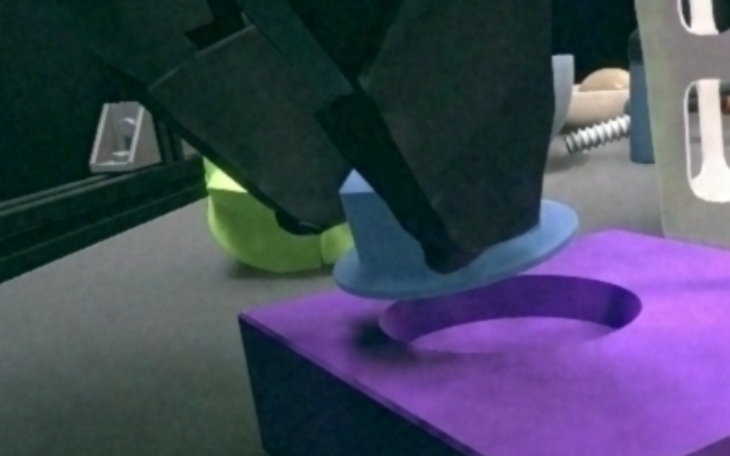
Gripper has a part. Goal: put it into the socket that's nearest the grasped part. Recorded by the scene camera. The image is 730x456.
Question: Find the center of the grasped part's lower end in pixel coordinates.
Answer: [457, 250]
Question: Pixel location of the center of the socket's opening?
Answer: [510, 308]
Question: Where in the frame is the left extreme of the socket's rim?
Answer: [379, 318]
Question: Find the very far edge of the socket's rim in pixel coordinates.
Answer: [505, 275]
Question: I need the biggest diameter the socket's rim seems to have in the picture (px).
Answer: 263
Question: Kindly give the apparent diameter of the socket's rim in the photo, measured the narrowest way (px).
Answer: 77
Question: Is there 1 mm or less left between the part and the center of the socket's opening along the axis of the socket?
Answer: no
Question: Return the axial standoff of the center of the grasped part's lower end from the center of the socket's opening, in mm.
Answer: 10.5
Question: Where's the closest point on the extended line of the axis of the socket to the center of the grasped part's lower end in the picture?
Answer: [506, 238]
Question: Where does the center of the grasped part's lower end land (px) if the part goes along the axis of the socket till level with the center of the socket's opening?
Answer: [464, 323]
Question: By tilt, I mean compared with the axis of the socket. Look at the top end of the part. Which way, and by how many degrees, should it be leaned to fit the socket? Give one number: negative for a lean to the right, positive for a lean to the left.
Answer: -8°
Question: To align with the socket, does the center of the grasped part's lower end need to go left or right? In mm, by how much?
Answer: 6.9 mm right
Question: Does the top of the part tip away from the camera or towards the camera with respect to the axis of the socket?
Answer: towards
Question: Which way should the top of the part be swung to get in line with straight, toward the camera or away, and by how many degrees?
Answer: Away from the camera, 6°
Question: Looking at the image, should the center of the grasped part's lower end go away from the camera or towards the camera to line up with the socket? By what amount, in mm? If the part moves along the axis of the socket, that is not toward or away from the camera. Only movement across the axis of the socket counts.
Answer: 5.6 mm away
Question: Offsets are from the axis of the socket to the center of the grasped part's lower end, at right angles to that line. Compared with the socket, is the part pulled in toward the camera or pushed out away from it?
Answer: Pulled in
